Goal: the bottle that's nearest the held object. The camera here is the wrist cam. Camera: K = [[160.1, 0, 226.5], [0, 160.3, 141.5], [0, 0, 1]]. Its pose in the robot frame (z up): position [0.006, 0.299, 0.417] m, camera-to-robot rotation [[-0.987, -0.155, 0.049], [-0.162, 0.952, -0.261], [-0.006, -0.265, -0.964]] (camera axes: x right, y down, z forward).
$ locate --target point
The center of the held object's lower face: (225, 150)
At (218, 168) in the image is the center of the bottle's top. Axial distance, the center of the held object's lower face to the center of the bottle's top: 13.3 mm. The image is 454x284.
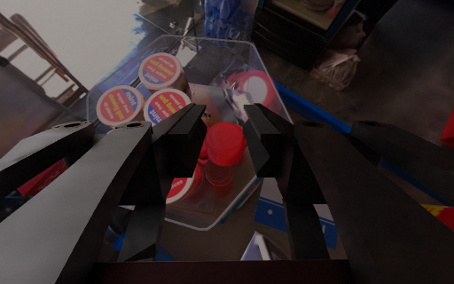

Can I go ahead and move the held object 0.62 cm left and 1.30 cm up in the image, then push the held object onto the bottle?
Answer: Not yet. That move goes the wrong way. Tilt the held object's top 22 degrees down in the image, pivoting on its bottom. Move the held object 0.62 cm left and 1.30 cm down in the image. Then slide it straight on.
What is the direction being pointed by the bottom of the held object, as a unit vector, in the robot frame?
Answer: [-0.05, 0.38, -0.92]
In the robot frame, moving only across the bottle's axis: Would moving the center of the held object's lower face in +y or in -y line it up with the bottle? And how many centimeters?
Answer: +y, 1.38 cm
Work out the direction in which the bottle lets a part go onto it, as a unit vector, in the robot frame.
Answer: [0.00, 0.00, -1.00]
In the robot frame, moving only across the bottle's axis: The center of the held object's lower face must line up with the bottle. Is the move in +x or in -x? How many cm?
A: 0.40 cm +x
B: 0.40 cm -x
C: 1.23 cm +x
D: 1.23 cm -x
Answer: A
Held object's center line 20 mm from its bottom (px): (225, 134)
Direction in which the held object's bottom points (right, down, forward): [-0.01, 0.61, 0.79]
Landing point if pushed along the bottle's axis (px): (225, 153)
